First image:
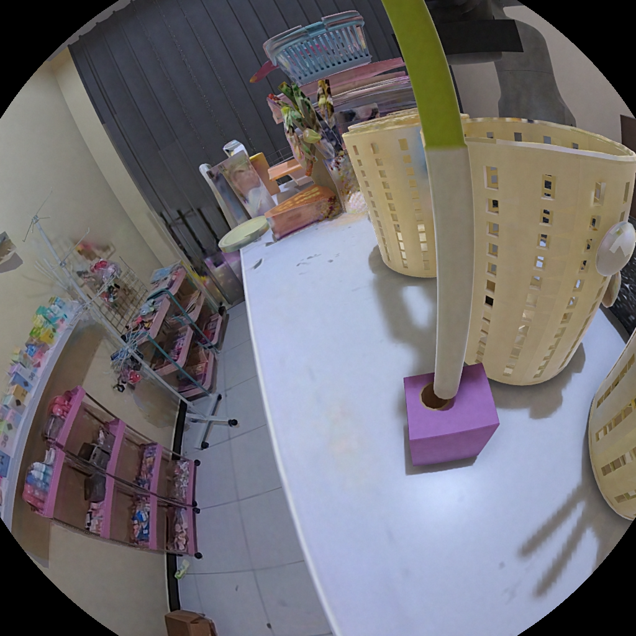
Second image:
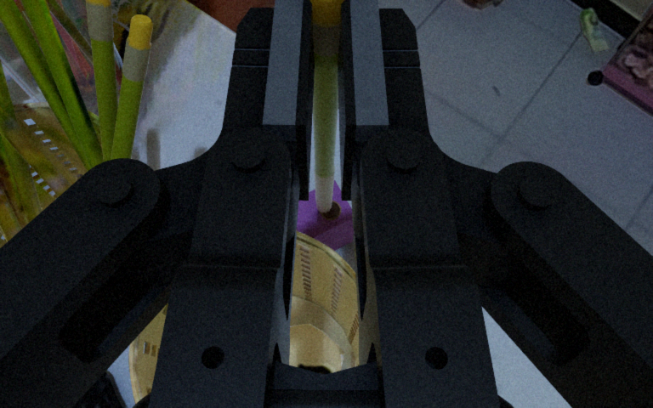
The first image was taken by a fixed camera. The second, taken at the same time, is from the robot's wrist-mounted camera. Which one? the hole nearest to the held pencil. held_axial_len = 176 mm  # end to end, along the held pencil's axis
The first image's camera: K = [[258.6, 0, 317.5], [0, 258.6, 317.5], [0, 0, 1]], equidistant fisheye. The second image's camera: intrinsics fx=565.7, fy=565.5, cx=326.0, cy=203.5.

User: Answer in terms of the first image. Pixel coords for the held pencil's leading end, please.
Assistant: (445, 392)

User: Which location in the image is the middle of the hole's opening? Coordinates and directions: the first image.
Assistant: (435, 395)

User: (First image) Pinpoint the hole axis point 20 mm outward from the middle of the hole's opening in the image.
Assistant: (436, 359)

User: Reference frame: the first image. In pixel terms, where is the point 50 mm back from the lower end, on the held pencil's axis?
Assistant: (454, 217)

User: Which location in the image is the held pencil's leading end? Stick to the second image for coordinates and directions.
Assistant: (323, 206)

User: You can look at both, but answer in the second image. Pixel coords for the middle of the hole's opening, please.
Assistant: (330, 210)

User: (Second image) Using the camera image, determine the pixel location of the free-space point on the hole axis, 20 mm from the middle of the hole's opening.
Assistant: (331, 193)

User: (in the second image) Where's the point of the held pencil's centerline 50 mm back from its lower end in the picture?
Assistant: (324, 177)

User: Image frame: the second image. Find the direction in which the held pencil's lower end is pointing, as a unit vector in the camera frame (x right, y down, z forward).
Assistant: [-0.01, 0.22, 0.98]

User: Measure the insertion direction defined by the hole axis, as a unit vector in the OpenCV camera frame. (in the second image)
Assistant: [-0.01, 0.38, 0.92]

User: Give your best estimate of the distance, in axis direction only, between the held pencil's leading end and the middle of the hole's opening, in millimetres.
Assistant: 5 mm

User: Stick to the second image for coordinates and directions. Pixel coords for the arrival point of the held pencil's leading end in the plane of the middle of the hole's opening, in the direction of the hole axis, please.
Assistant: (323, 209)

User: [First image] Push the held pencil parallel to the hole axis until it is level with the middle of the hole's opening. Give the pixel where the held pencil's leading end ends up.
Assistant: (444, 399)

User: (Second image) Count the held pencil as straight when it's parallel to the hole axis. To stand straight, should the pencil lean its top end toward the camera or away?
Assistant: away

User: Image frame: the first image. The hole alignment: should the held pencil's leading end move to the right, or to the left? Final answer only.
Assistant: left
